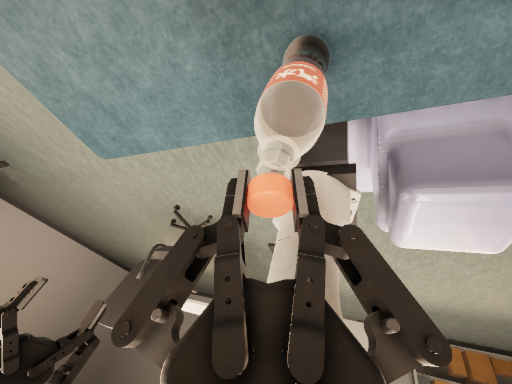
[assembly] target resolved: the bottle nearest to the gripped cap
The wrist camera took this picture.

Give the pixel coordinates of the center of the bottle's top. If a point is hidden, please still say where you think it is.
(272, 173)
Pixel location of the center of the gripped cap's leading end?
(269, 186)
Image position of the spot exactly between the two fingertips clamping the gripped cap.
(270, 184)
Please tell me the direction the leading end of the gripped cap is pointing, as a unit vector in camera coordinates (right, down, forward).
[0.03, -0.79, 0.61]
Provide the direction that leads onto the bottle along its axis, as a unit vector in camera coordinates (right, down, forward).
[0.26, -0.74, 0.62]
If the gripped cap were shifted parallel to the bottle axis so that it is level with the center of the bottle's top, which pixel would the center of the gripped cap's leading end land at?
(272, 177)
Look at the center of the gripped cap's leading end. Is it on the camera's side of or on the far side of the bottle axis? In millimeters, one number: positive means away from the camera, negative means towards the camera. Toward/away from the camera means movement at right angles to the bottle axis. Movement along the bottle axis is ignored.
3.5
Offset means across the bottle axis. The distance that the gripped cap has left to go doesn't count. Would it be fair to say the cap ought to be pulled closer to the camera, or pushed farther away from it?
pulled
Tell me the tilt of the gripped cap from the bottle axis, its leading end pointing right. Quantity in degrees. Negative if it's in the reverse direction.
-14
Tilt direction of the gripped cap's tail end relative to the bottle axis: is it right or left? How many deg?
Right, 14°
